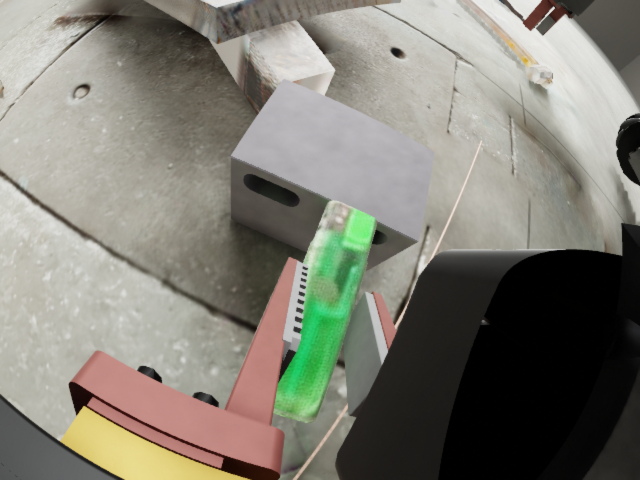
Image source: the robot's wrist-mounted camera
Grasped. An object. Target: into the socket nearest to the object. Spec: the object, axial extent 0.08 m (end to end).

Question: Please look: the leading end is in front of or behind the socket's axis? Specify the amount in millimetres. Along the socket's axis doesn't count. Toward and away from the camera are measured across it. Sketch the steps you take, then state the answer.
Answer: Leading end at [351, 214], socket at [359, 230]
Gap along the axis ≈ 0.2 mm
Pushed straight in, it lands at [352, 213]
Its miss has a component of 13.6 px toward the viewer
Scale that way ≈ 1.12 px/mm
Offset = 13.6 / 1.12 = 12.1 mm
Final answer: 12.1 mm in front
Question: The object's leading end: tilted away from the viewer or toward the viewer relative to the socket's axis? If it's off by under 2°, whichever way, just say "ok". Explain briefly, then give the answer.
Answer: If it were straight, the object would be seen about 61° from end-on
It's seen about 61° from end-on
Its rear end leans 61 - 61 = 0°
Final answer: ok
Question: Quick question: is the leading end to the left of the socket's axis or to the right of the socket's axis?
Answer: Left
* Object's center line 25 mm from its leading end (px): [333, 270]
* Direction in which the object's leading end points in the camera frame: [0.32, -0.87, 0.38]
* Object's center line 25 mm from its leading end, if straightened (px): [332, 270]
